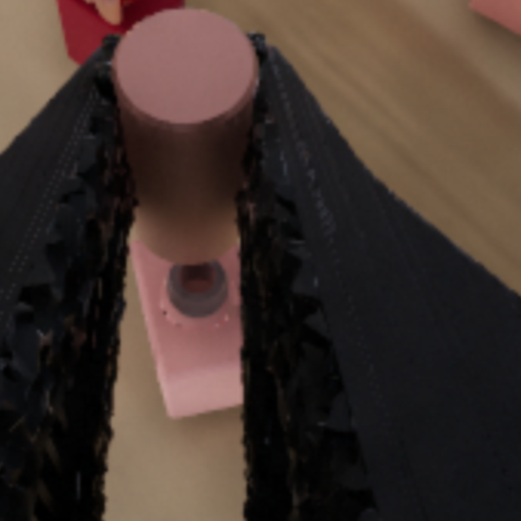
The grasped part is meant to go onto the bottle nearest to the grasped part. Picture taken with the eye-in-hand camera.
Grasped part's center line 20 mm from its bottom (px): [187, 159]
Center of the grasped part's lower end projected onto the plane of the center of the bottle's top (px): [193, 278]
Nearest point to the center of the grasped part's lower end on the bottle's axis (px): [193, 210]
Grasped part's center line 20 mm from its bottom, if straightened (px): [184, 144]
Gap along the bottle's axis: 27.6 mm

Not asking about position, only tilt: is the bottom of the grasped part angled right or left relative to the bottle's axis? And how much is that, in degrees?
1° left
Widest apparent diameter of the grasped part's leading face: 115 px
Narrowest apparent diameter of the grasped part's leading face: 102 px
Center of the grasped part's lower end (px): [188, 212]

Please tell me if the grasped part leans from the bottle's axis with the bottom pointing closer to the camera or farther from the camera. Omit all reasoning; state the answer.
Farther

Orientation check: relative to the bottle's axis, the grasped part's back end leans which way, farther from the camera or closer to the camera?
Closer
